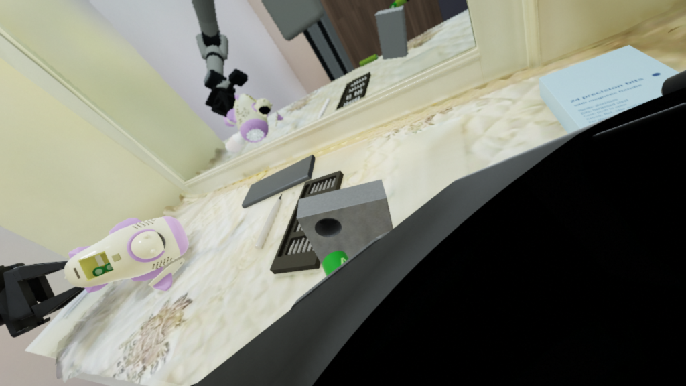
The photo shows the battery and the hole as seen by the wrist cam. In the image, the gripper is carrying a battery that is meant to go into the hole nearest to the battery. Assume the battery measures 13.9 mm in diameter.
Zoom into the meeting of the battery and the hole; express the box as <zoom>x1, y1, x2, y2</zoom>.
<zoom>280, 180, 410, 310</zoom>
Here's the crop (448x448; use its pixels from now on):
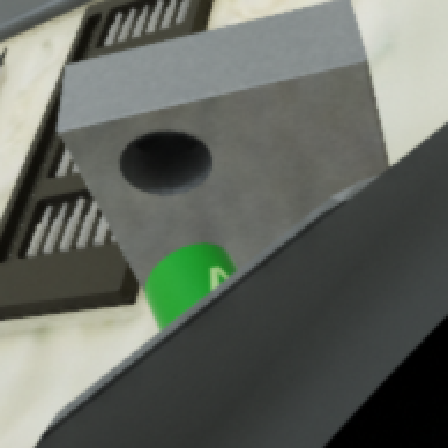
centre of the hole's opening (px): (166, 164)
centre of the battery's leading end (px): (186, 273)
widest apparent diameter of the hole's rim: 93 px
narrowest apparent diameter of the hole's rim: 65 px
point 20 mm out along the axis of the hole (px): (166, 253)
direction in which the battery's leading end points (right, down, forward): [-0.37, -0.48, 0.79]
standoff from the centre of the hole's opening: 29.8 mm
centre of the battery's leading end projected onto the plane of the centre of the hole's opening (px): (182, 133)

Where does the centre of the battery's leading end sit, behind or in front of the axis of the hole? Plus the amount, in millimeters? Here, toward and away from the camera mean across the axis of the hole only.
7.7 mm in front

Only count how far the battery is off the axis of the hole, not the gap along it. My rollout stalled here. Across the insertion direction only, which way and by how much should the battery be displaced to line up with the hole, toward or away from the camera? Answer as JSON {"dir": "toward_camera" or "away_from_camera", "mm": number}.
{"dir": "away_from_camera", "mm": 7.7}

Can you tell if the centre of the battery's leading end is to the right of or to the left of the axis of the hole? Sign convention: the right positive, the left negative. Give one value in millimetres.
+3.0

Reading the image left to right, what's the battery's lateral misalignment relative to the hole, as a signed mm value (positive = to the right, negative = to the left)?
+3.0 mm

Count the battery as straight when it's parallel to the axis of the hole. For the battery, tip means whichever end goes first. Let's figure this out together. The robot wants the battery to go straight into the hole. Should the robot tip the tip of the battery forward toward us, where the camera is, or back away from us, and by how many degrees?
Forward toward us, 7 degrees.

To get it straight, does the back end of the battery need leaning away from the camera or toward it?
Away from the camera

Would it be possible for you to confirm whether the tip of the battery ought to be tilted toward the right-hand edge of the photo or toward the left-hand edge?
It ought to be tilted toward the right-hand edge.

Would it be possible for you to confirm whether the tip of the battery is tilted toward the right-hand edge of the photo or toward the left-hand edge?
It is tilted toward the left-hand edge.
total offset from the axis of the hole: 8.3 mm
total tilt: 20°
